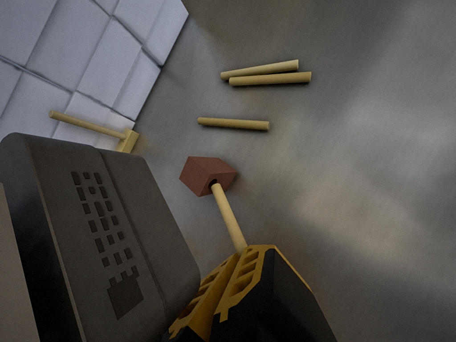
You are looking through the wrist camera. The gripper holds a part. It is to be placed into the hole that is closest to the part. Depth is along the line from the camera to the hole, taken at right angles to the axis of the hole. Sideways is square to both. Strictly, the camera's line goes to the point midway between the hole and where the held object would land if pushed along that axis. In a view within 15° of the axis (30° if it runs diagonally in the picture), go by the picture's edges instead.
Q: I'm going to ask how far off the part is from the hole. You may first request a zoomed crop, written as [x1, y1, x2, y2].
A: [170, 140, 270, 240]
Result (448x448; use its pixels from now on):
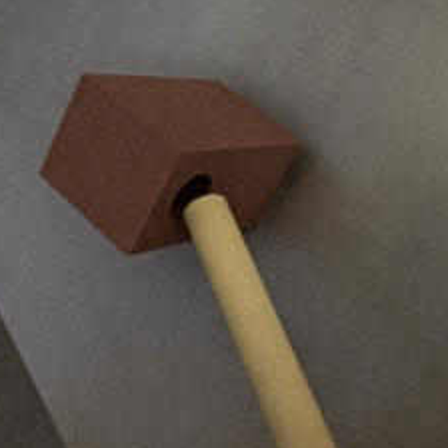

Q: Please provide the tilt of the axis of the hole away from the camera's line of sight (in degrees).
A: 63

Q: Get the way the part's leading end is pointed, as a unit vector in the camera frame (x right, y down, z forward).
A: [-0.38, -0.77, 0.52]

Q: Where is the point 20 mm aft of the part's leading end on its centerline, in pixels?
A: [240, 292]

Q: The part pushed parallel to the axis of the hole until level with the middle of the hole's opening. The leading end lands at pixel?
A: [191, 196]

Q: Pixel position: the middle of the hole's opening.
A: [190, 197]

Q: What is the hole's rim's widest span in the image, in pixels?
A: 58

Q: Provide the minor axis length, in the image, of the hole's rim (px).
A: 25

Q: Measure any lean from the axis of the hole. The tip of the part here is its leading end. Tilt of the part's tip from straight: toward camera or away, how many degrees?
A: Away, 5°

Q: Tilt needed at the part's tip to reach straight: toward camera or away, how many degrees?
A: Toward, 5°

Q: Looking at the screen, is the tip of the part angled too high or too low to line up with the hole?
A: Too high
